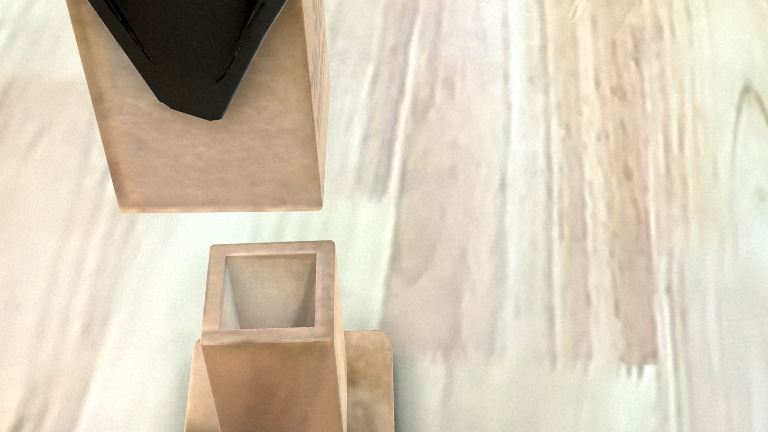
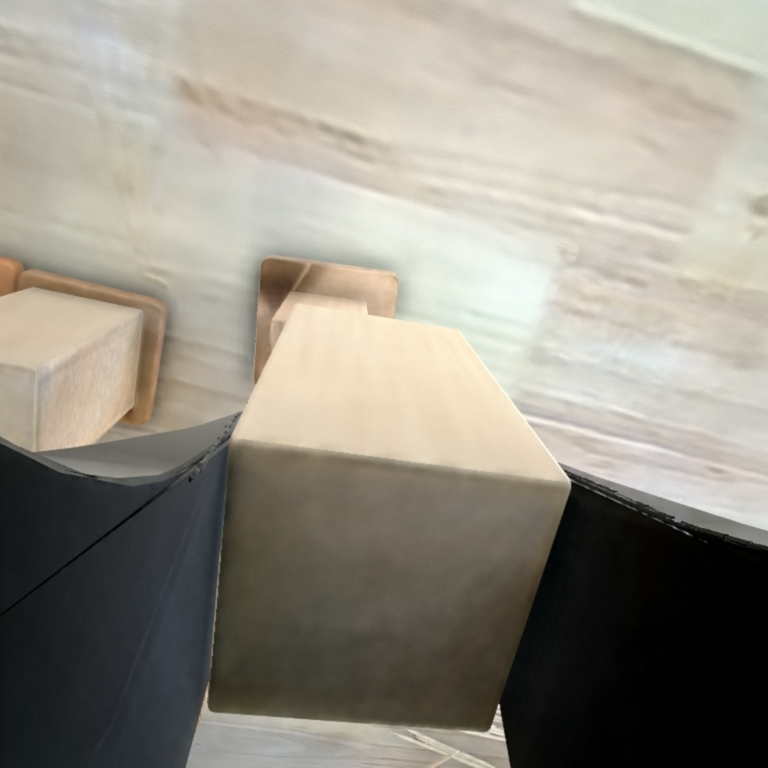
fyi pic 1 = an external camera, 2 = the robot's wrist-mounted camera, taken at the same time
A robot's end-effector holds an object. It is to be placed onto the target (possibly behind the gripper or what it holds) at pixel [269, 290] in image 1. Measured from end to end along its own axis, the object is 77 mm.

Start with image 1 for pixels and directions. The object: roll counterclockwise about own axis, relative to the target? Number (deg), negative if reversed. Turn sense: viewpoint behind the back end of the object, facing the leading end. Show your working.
Across its leading end, its midline runs from (133, 146) to (327, 143)
Matched to the target, that would run from (132, 148) to (327, 142)
So it's rolled about 1° clockwise
Answer: -1
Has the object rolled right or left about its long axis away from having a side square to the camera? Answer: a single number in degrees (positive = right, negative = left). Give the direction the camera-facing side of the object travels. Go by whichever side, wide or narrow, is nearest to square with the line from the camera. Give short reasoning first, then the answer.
Across its leading end, its midline runs from (133, 146) to (327, 143)
Square to the camera, that would run from (132, 160) to (326, 130)
So it's rolled about 12° left
Answer: -12
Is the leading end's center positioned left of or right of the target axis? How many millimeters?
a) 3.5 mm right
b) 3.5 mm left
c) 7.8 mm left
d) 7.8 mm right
b
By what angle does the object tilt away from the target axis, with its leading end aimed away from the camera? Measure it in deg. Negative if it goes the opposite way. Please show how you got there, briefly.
If it were straight, the object would be seen about 47° from end-on
It's seen about 47° from end-on
Its back end leans 47 - 47 = 0°
Answer: 0
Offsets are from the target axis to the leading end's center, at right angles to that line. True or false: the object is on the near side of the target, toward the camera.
False
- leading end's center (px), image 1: (230, 145)
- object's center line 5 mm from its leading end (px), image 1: (227, 128)
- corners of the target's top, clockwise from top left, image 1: (208, 242), (336, 237), (334, 341), (197, 346)
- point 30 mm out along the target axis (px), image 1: (255, 202)
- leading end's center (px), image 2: (365, 395)
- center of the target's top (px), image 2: (315, 371)
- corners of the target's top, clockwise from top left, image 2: (269, 318), (371, 331), (358, 421), (262, 410)
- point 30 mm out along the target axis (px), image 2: (308, 406)
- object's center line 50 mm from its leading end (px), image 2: (371, 496)
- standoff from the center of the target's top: 33.6 mm
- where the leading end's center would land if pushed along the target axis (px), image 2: (363, 359)
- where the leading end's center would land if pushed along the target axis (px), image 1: (247, 244)
